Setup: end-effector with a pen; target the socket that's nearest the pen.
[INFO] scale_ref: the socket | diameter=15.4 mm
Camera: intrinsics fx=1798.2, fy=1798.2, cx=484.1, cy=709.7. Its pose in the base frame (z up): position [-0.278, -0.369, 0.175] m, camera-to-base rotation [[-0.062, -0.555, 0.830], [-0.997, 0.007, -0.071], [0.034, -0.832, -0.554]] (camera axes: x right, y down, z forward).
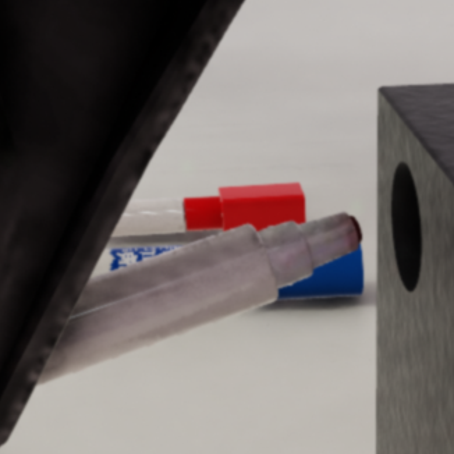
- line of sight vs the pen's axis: 77.3 deg
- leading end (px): [359, 227]
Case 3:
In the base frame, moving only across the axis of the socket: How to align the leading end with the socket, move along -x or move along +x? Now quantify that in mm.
-x, 0.5 mm
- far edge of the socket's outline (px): [392, 228]
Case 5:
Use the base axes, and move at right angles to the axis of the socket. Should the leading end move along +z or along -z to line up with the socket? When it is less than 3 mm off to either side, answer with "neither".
neither
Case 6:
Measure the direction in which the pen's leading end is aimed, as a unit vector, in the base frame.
[0.31, -0.92, 0.24]
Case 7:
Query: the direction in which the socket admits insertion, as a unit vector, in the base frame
[0.21, -0.98, 0.00]
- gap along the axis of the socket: 5.8 mm
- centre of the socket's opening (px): [406, 227]
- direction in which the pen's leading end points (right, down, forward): [0.91, -0.38, 0.19]
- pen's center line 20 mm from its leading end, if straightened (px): [194, 237]
